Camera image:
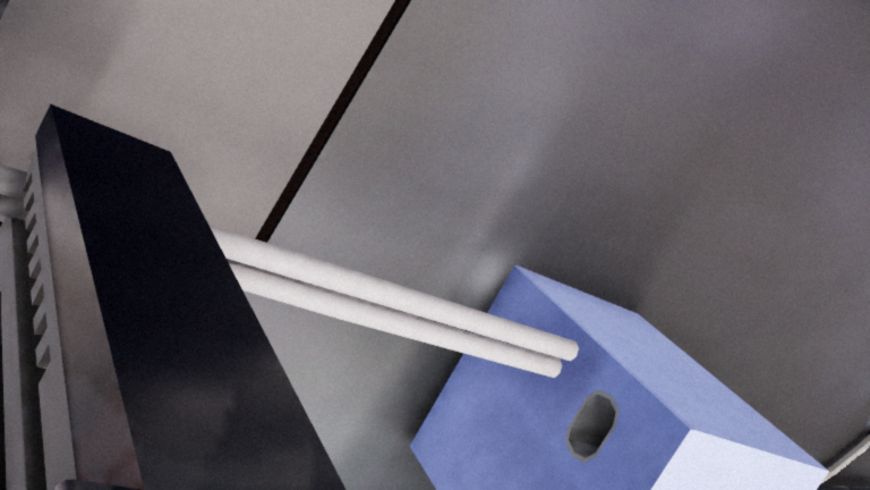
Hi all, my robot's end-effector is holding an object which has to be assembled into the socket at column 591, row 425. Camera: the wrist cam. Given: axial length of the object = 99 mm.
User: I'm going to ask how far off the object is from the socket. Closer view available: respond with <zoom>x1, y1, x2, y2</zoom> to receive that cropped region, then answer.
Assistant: <zoom>380, 150, 720, 490</zoom>
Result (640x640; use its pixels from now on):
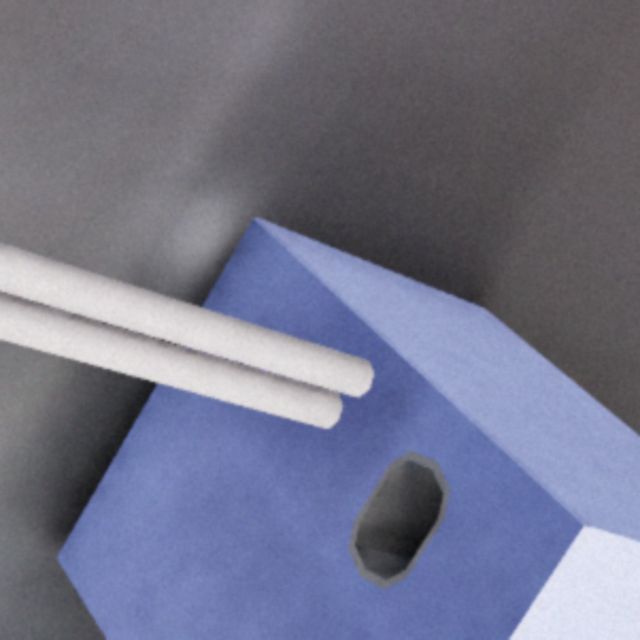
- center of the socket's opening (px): (398, 519)
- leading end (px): (348, 395)
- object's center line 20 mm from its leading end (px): (156, 337)
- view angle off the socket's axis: 44°
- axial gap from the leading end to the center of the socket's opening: 7 mm
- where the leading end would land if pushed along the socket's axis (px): (409, 415)
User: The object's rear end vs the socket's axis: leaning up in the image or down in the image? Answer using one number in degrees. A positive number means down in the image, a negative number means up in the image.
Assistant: 1
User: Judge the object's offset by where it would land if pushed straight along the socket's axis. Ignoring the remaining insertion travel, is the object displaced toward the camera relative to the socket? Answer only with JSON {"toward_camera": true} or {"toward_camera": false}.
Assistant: {"toward_camera": false}
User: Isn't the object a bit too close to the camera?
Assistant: No
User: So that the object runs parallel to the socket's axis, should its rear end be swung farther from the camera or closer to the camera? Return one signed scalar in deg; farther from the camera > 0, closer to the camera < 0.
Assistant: 3
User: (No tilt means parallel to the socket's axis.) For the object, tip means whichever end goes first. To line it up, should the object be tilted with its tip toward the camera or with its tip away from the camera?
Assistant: Tilt it 3° with its tip toward the camera.
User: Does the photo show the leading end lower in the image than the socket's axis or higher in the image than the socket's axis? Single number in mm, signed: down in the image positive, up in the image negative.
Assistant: -8
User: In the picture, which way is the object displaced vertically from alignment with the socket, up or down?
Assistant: Up
